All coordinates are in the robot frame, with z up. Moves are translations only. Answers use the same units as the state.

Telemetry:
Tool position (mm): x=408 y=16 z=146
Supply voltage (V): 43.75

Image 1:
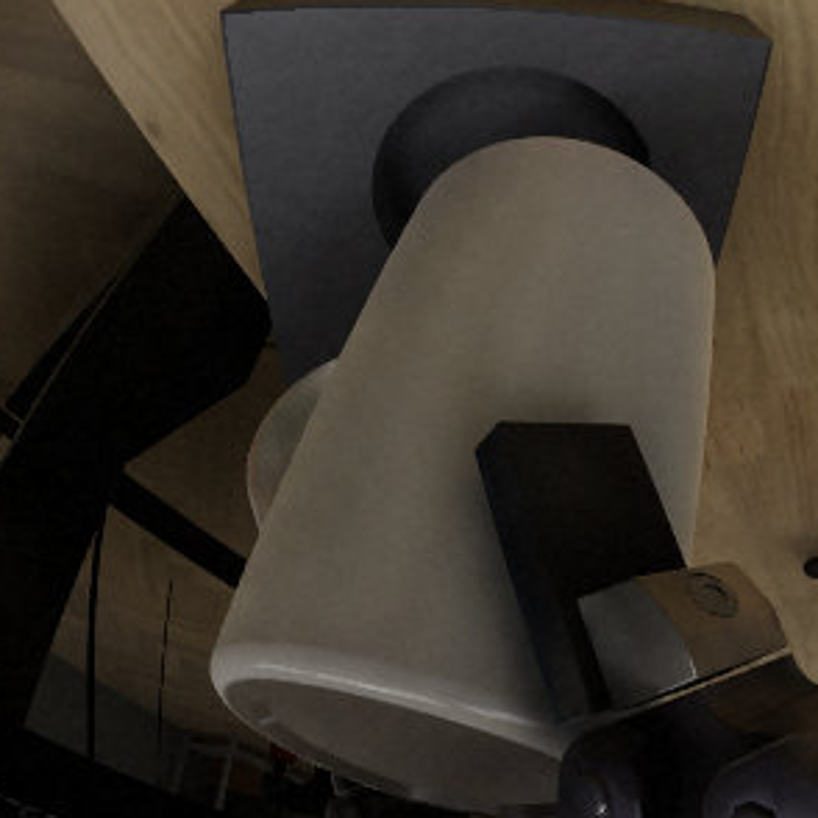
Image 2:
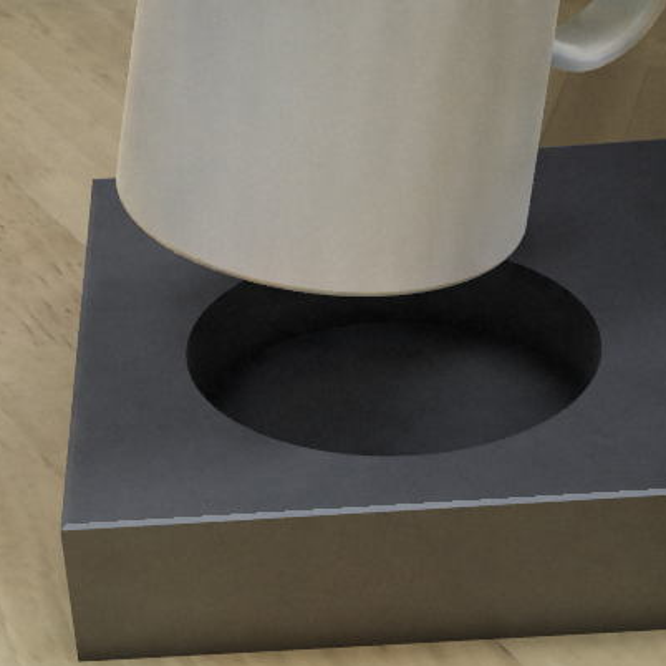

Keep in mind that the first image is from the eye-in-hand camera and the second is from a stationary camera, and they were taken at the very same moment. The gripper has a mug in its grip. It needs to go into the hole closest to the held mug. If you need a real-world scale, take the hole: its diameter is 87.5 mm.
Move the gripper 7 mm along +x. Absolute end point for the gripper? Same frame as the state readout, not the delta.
x=415 y=16 z=146
